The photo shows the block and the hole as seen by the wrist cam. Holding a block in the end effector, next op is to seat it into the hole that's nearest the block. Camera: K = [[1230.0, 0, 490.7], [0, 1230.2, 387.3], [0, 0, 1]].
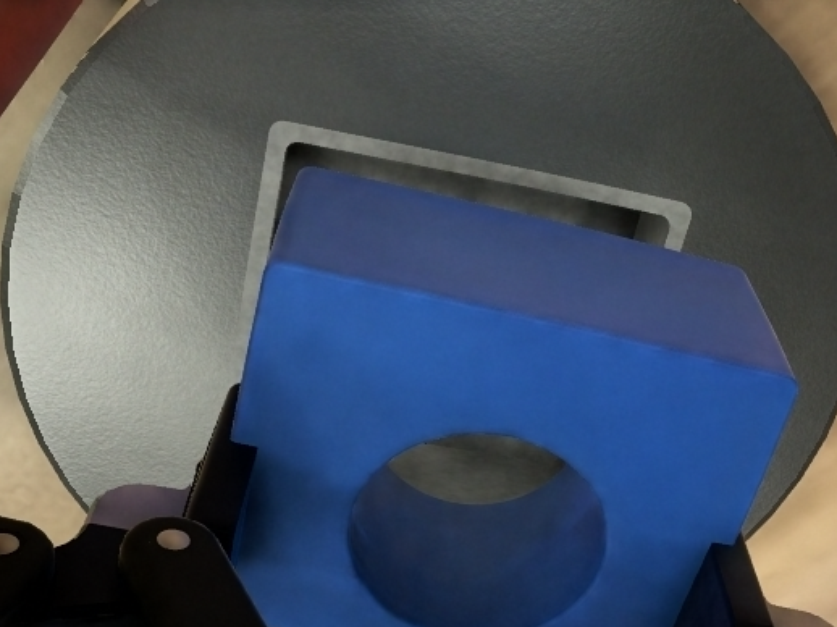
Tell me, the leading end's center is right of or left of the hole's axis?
Right
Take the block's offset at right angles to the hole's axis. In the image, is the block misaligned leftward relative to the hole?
No
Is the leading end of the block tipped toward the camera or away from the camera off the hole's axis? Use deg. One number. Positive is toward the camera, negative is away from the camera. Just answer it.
-2
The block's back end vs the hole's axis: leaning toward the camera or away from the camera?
Toward
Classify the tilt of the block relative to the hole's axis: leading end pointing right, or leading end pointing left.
Right
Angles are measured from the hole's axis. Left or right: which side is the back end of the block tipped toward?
Left
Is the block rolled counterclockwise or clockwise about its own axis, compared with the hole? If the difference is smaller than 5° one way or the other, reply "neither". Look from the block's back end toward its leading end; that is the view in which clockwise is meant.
neither
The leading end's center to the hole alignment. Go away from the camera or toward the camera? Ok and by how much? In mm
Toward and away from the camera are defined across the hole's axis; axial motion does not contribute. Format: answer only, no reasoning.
Away, 9.5 mm
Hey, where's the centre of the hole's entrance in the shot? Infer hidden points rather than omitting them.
(443, 350)
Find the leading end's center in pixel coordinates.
(475, 411)
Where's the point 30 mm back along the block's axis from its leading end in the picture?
(475, 511)
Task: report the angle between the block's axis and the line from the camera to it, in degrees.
31°
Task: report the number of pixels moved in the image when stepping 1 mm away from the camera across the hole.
4.2
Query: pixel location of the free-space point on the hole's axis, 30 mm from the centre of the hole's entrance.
(449, 430)
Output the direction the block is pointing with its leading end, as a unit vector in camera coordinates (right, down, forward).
[-0.01, -0.50, 0.87]
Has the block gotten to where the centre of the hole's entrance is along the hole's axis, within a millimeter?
No
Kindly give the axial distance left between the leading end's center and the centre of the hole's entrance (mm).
39.3 mm
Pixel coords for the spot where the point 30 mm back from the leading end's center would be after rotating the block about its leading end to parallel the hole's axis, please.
(485, 515)
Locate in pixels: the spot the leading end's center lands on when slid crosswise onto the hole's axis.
(450, 458)
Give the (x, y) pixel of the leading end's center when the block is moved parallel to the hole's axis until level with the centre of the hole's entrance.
(464, 307)
